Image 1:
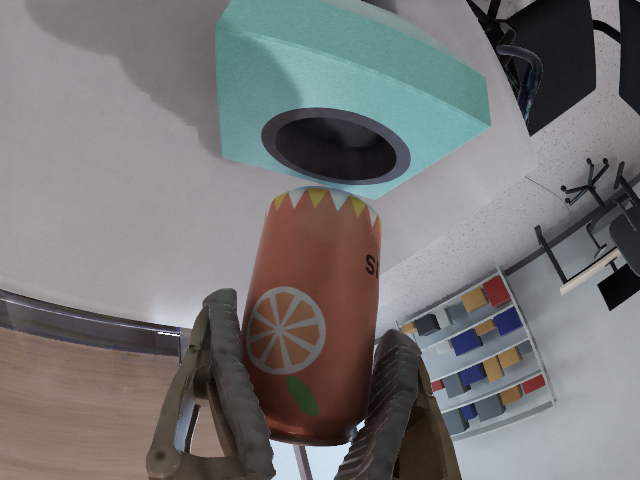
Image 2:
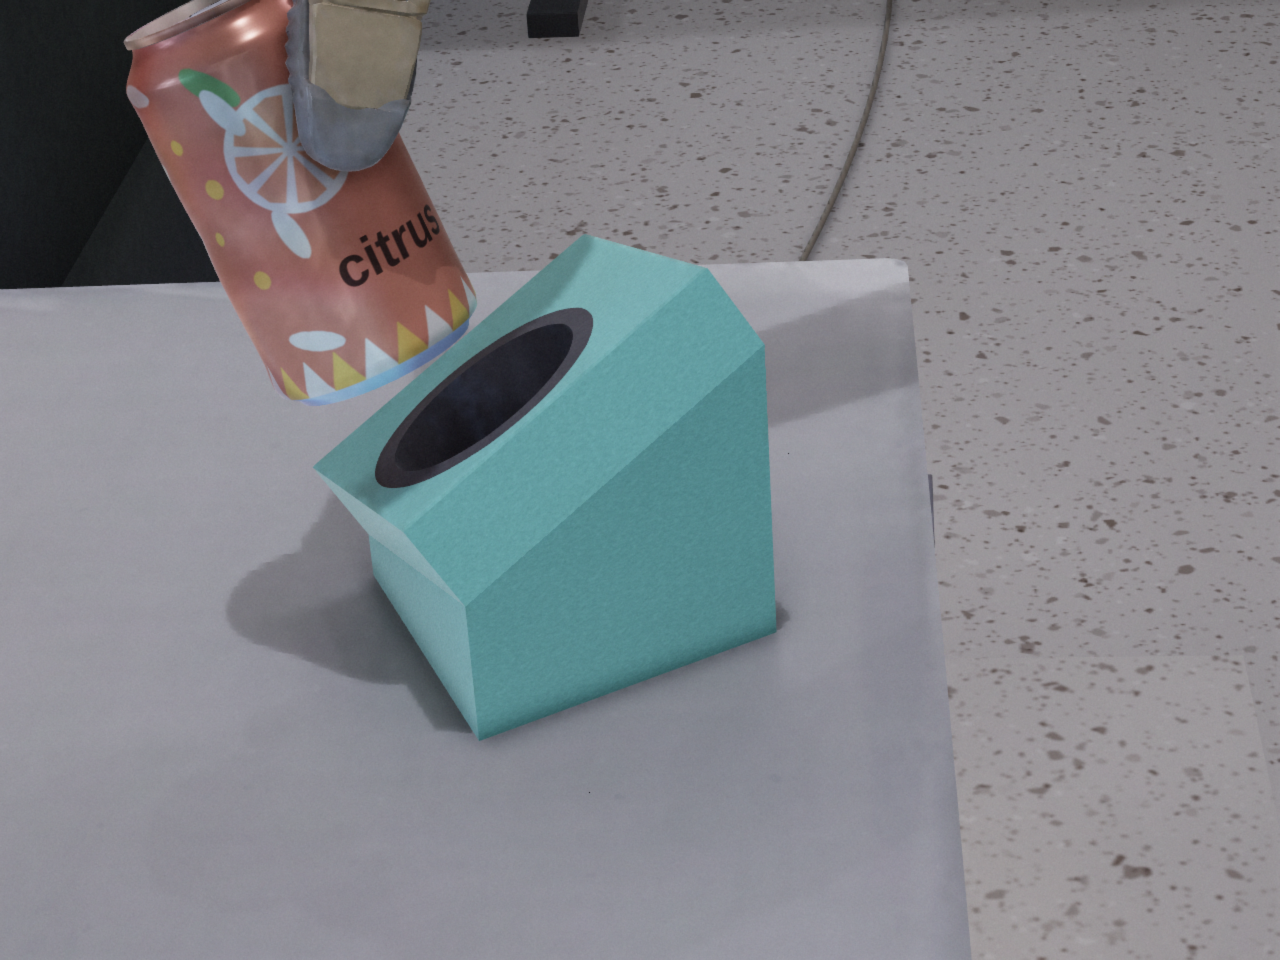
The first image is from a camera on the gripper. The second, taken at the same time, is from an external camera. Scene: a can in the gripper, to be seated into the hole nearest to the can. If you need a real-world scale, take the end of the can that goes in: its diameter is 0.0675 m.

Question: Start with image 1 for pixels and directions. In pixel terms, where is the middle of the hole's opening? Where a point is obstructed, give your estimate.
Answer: (334, 153)
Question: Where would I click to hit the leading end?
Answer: (324, 212)
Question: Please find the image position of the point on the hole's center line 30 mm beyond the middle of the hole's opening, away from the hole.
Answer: (324, 203)
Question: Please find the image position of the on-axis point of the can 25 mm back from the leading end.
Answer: (318, 251)
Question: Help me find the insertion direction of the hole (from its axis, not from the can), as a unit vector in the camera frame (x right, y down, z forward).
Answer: [0.19, -0.96, 0.20]
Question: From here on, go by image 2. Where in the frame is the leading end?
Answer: (386, 364)
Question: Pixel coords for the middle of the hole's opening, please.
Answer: (483, 396)
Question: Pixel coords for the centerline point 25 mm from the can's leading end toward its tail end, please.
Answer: (350, 291)
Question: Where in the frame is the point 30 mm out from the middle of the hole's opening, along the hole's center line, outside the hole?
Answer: (424, 323)
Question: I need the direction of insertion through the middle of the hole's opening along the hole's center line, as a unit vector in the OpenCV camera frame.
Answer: [0.58, 0.74, 0.35]
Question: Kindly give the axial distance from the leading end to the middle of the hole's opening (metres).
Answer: 0.029
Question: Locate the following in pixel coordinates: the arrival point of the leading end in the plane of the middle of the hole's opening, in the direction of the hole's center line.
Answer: (444, 435)
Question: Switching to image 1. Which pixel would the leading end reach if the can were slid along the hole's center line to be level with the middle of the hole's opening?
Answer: (333, 167)
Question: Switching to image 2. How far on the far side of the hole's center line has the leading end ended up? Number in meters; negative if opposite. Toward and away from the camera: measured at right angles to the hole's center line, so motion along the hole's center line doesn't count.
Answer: -0.007
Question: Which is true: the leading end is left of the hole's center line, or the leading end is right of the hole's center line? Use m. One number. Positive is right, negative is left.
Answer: -0.017
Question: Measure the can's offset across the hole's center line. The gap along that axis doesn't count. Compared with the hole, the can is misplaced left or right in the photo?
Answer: Left
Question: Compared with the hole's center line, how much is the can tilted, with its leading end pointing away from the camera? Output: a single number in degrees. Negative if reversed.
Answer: -1
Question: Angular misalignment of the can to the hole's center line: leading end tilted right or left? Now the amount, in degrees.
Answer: 13° left
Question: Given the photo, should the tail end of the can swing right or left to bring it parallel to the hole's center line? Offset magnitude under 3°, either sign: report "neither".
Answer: Left
